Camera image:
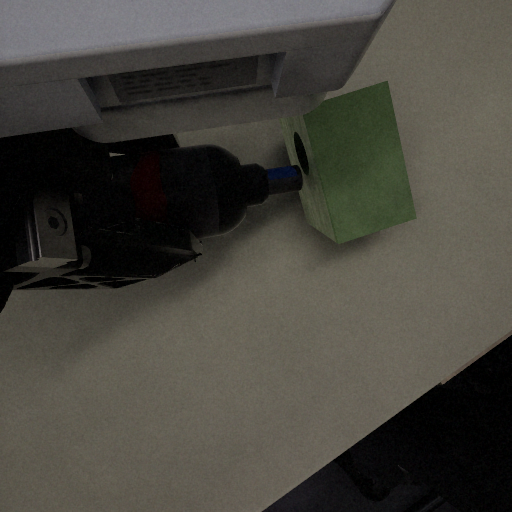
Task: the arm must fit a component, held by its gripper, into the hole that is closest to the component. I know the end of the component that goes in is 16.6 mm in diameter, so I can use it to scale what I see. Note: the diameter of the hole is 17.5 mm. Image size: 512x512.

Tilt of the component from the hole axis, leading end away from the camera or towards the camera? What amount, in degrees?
Away, 8.0°
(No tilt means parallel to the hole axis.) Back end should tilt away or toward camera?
away
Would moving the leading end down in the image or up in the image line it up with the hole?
Up
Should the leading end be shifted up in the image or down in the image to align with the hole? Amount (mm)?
Up, 9 mm
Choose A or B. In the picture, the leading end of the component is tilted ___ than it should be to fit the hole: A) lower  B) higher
A
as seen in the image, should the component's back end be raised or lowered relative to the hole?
it should be lowered.
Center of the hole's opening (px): (301, 153)
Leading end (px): (298, 177)
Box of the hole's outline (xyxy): [293, 131, 309, 175]
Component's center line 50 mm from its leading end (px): (174, 196)
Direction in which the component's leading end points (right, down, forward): [0.96, -0.18, 0.20]
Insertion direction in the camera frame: [0.95, -0.31, 0.04]
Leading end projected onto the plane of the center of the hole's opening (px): (305, 175)
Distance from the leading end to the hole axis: 9 mm
